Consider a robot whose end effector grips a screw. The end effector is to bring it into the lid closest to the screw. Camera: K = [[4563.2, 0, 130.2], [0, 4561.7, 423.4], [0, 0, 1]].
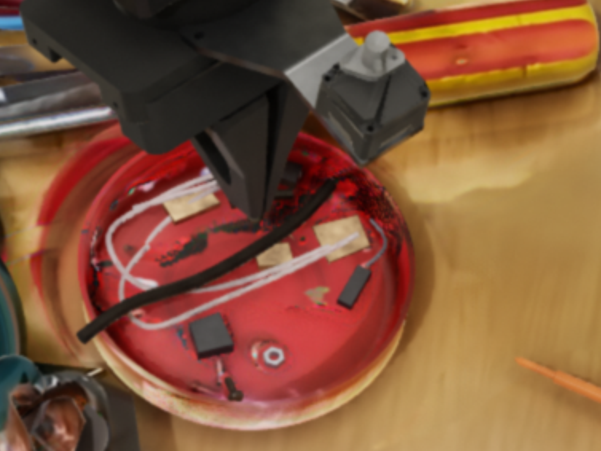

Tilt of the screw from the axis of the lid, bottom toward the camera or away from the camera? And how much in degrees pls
Can't tell exactly from this view: probably between 38 deg toward and 5 deg away. I'd look again from closer, or from another side.
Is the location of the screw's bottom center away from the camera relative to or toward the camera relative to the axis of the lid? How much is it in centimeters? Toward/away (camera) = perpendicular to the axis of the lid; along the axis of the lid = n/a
away, 1.61 cm
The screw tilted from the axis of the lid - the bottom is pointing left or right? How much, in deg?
Hard to tell from this view: probably between 35 deg left and 8 deg right. I'd look again from closer, or from another side.
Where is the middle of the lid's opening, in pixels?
(246, 263)
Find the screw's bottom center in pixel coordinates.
(255, 218)
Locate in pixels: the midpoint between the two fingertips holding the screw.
(250, 206)
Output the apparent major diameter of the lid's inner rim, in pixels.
327 px
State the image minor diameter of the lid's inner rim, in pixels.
271 px
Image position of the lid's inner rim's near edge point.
(237, 403)
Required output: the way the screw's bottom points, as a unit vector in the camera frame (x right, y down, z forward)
[0.03, 0.55, 0.83]
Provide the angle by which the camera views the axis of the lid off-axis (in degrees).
33 deg
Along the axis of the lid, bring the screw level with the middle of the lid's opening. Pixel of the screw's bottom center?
(255, 223)
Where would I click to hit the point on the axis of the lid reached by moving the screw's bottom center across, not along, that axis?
(246, 259)
